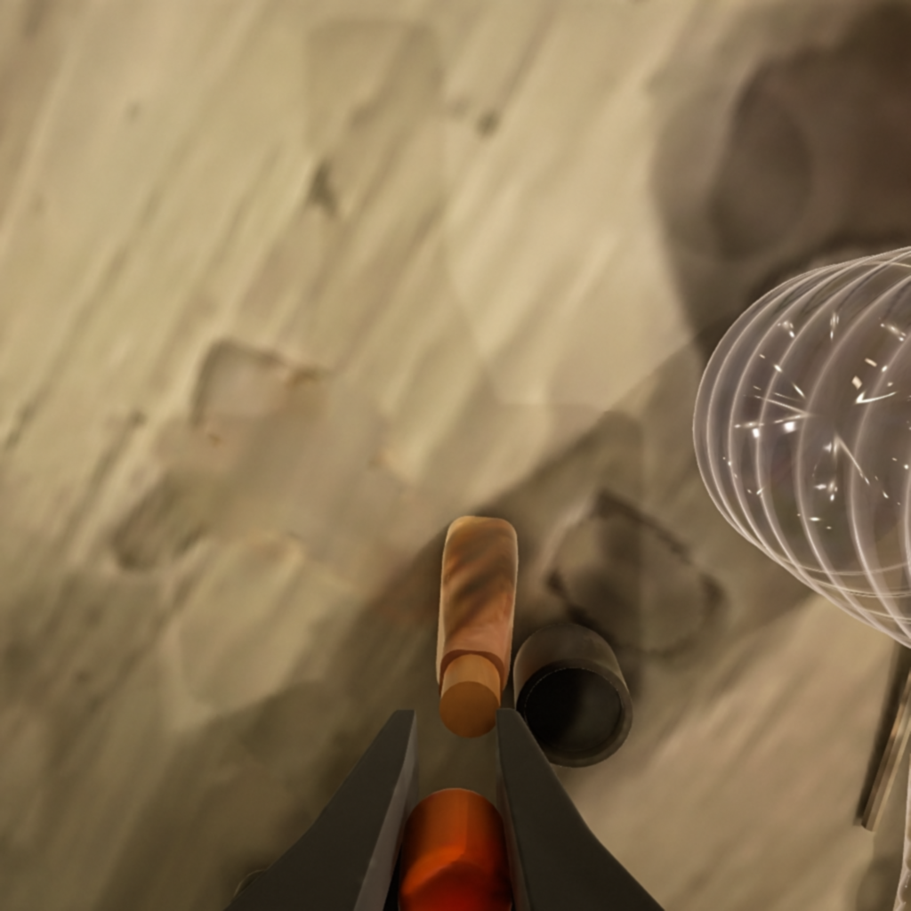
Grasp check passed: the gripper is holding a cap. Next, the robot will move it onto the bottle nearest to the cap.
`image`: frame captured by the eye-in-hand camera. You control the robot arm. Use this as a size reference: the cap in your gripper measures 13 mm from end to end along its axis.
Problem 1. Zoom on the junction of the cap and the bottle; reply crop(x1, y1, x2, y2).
crop(260, 491, 680, 911)
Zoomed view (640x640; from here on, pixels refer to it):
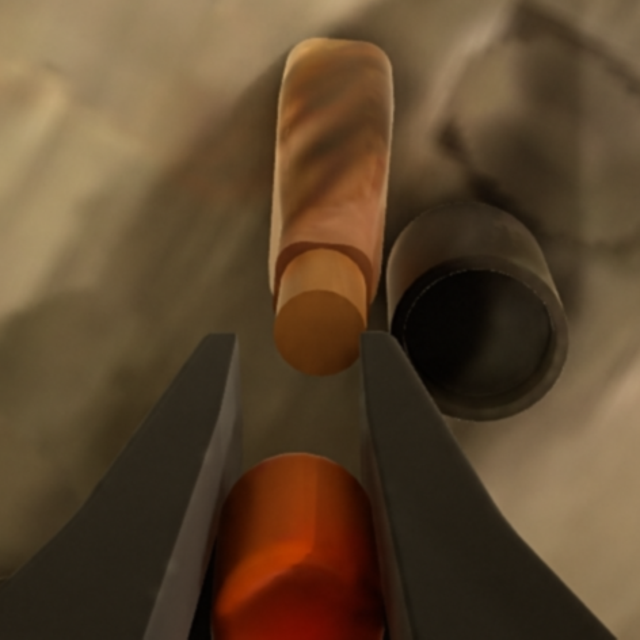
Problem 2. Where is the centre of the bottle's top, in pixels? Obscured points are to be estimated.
[319, 333]
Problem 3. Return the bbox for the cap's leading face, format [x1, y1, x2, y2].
[218, 446, 376, 600]
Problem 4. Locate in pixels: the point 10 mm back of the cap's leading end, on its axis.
[297, 604]
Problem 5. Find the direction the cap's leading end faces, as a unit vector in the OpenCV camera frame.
[0.00, -0.04, 1.00]
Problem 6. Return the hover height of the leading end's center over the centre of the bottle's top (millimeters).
22.3
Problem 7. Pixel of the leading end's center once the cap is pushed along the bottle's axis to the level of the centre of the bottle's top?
[310, 371]
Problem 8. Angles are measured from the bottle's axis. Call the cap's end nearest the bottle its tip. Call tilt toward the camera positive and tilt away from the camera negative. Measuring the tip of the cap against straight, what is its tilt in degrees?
-7°
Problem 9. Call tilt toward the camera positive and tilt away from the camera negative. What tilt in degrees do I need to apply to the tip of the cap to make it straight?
+7°
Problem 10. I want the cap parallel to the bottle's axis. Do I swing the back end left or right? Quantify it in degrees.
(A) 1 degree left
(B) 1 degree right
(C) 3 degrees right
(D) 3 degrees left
D
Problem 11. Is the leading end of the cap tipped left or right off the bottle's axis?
left
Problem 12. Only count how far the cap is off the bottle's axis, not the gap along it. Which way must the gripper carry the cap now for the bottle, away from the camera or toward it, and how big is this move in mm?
Toward the camera, 4.2 mm.
